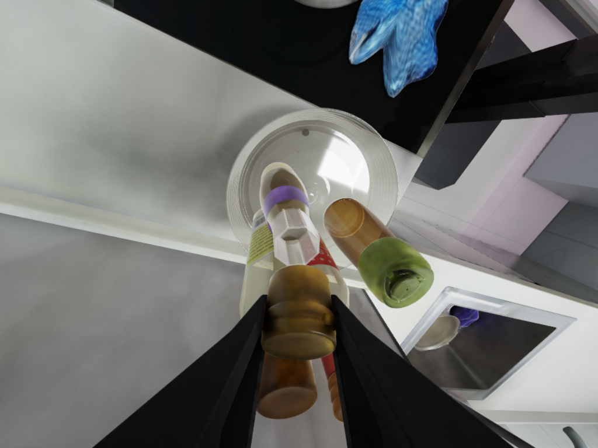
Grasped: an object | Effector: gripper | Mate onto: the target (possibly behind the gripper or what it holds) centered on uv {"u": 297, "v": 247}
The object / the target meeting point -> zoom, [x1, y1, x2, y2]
[170, 228, 390, 448]
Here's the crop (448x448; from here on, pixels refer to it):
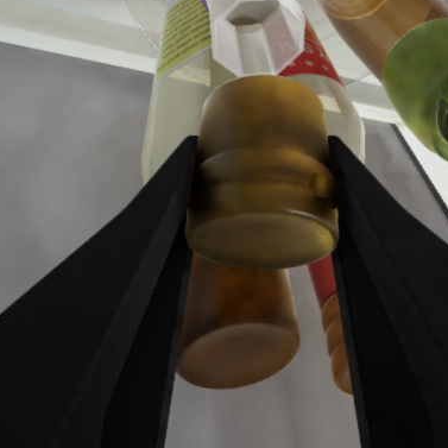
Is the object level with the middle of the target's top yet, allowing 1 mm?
No
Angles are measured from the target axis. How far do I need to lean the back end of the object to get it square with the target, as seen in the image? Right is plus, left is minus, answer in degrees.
12°
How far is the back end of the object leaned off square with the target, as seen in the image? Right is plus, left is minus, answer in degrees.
-12°
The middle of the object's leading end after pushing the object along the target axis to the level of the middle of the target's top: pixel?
(258, 90)
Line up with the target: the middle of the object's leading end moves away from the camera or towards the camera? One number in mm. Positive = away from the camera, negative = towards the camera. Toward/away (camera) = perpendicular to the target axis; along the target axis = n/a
-17.7
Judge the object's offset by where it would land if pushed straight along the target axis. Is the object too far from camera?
Yes
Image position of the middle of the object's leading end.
(263, 113)
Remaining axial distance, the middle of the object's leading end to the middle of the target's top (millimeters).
10.2 mm
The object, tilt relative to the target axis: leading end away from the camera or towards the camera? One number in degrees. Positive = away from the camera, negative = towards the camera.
-12
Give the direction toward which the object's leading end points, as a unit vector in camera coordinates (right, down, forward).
[0.01, -0.61, 0.79]
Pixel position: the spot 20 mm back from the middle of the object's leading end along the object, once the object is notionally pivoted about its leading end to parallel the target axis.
(276, 170)
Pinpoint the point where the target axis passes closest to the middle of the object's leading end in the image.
(264, 58)
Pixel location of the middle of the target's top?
(258, 38)
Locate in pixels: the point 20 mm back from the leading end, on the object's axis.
(262, 184)
